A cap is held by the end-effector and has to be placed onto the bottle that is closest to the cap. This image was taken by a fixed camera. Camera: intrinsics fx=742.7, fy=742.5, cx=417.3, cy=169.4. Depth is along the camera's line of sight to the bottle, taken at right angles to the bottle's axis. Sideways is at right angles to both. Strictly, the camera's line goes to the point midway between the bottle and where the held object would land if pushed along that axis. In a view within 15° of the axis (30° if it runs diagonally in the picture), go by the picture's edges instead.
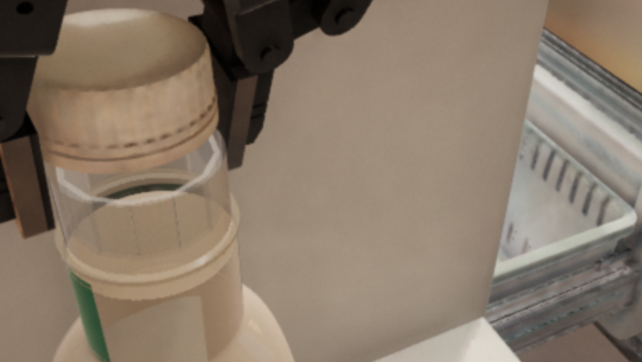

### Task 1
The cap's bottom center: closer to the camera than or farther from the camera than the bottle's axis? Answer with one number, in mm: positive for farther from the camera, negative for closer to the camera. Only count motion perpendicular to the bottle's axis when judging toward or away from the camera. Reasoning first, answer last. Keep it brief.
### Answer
Bottom at (124, 121), bottle at (138, 154)
Gap along the axis ≈ 6.3 mm
Pushed straight on, it lands at (128, 144)
Its miss has a component of 11.9 px farther from the camera
Scale that way ≈ 2.46 px/mm
Offset = 11.9 / 2.46 = 4.8 mm
Final answer: 4.8
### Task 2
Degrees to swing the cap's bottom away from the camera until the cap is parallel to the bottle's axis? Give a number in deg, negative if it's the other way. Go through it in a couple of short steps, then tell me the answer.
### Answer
If it were straight, the cap would be seen about 58° from end-on
It's seen about 59° from end-on
Its tail end leans 59 - 58 = 1° farther from the camera, so its bottom points closer to the camera
Final answer: 1
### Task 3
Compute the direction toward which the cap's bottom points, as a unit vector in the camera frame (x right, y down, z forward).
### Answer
[-0.07, 0.81, 0.58]
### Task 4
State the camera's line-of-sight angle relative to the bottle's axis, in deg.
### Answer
55
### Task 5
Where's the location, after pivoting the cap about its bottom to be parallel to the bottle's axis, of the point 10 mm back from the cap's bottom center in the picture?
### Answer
(117, 83)
